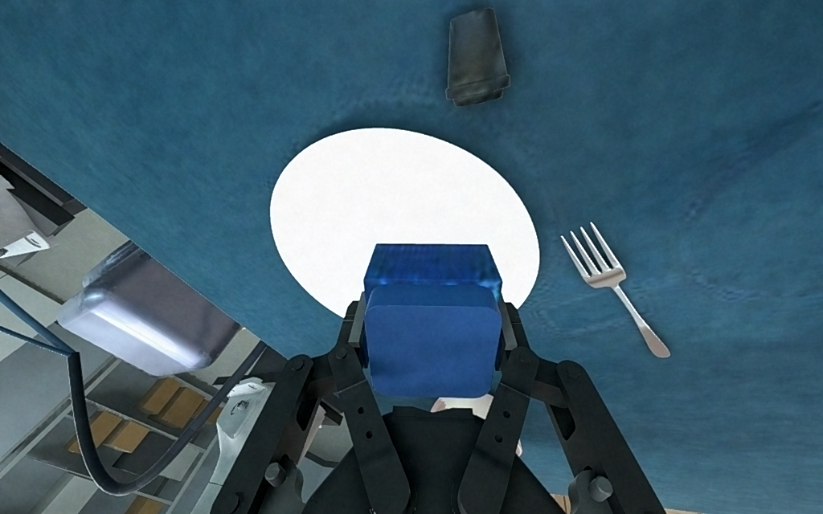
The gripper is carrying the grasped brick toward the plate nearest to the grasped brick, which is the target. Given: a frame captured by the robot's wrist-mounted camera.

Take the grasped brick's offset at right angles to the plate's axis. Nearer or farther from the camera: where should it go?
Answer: farther
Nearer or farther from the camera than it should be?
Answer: nearer
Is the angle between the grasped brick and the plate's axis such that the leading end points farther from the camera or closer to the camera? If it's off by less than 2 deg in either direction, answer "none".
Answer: Farther
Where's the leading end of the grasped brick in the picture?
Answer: [430, 289]
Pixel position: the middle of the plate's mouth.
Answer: [395, 265]
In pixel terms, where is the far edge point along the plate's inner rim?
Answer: [379, 331]
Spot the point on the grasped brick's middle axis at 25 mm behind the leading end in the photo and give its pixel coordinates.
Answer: [430, 315]
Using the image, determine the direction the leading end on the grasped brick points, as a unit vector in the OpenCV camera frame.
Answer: [0.05, -0.48, 0.87]
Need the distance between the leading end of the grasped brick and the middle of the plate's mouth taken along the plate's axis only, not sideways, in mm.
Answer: 37.0
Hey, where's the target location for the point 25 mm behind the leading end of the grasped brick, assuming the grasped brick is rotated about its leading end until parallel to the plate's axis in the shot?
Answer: [423, 322]
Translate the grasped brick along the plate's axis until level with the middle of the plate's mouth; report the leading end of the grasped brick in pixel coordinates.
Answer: [438, 252]
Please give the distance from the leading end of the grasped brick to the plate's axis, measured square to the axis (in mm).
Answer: 38.7
